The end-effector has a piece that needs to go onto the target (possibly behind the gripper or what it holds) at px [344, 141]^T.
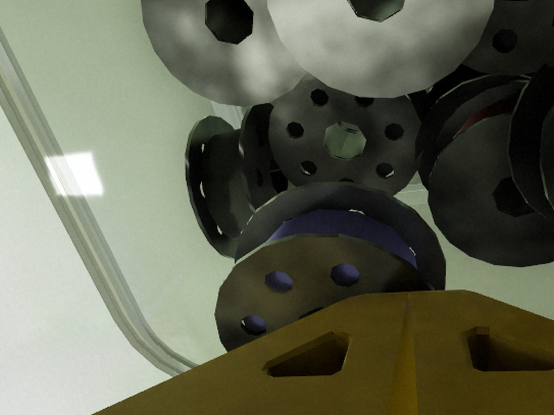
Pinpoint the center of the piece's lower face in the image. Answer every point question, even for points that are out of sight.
(338, 272)
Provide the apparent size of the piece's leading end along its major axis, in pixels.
210 px
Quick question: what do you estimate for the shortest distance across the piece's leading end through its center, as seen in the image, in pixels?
164 px
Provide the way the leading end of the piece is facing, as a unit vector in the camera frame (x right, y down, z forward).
[0.18, -0.63, 0.76]
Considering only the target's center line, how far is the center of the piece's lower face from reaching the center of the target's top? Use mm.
30 mm
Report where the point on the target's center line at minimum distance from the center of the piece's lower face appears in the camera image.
(290, 279)
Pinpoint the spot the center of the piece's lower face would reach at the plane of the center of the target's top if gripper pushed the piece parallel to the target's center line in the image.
(382, 133)
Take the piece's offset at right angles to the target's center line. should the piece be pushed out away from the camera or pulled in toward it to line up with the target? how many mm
pushed out away from the camera, 3 mm
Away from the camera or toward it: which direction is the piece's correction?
Away from the camera.
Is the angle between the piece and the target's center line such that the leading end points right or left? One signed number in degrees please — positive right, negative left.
-4
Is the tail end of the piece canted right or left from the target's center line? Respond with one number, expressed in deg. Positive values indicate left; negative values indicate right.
-4
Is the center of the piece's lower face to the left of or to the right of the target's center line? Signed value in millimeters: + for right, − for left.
4
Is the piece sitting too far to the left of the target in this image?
No
